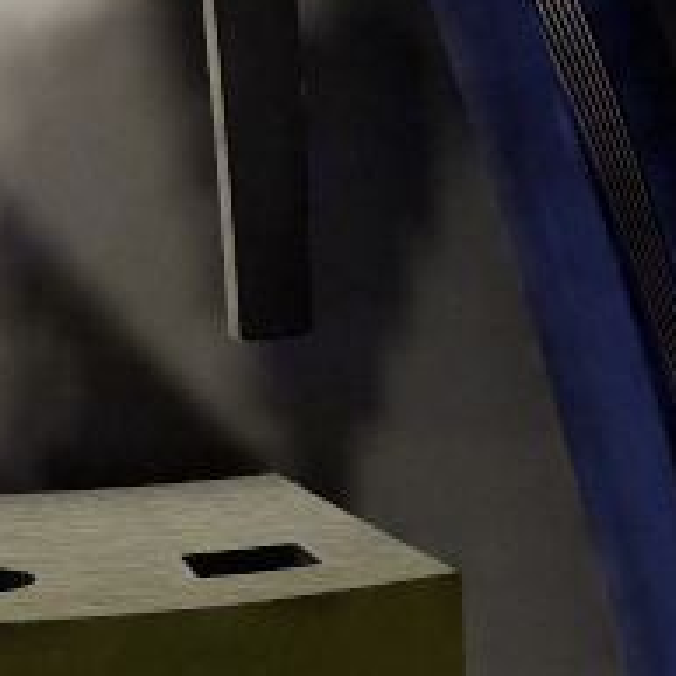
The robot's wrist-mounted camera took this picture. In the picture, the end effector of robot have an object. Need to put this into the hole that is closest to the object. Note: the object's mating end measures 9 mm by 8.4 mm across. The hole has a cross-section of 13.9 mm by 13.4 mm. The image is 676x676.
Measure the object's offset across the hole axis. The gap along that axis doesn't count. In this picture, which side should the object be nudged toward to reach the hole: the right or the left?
It should be nudged toward the left.
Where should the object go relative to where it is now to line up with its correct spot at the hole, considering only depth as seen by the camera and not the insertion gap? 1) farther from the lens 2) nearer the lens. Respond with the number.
2
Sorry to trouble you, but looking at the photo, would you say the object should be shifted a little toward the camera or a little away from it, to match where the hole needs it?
toward
